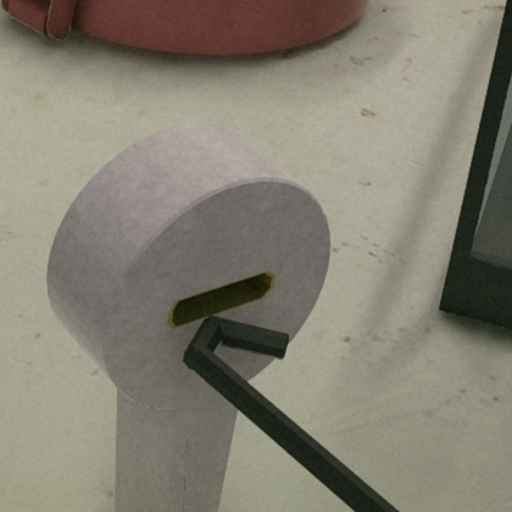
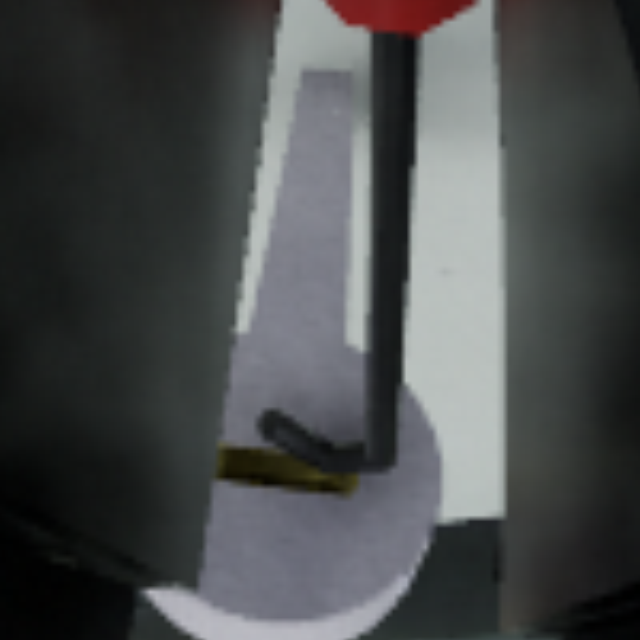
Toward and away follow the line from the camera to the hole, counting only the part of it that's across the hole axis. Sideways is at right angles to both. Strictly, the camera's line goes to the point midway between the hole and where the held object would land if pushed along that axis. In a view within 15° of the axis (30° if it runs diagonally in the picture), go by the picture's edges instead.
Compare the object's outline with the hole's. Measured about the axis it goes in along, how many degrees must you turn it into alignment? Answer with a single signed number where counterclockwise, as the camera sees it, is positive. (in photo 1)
+6.4 degrees
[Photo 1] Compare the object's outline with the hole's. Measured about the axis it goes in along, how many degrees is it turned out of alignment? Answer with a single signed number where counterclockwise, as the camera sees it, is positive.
-6.4 degrees
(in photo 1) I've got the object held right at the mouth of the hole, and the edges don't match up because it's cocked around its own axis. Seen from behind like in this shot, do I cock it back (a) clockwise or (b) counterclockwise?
b
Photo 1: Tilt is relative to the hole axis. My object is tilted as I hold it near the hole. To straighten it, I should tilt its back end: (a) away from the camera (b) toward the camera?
b
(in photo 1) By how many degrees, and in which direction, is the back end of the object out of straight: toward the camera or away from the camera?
4.3°, away from the camera
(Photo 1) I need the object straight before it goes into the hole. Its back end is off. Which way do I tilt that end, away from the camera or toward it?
Toward the camera.
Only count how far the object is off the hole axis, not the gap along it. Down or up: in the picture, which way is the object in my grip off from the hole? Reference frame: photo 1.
down
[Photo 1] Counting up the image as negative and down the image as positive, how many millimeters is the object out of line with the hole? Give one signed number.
+5.6 mm
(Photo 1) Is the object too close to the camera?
Yes.
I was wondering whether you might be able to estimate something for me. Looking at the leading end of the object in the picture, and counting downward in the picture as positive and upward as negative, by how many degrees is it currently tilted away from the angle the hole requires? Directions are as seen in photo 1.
+4.2°
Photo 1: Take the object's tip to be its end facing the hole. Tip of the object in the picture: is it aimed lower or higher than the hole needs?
lower
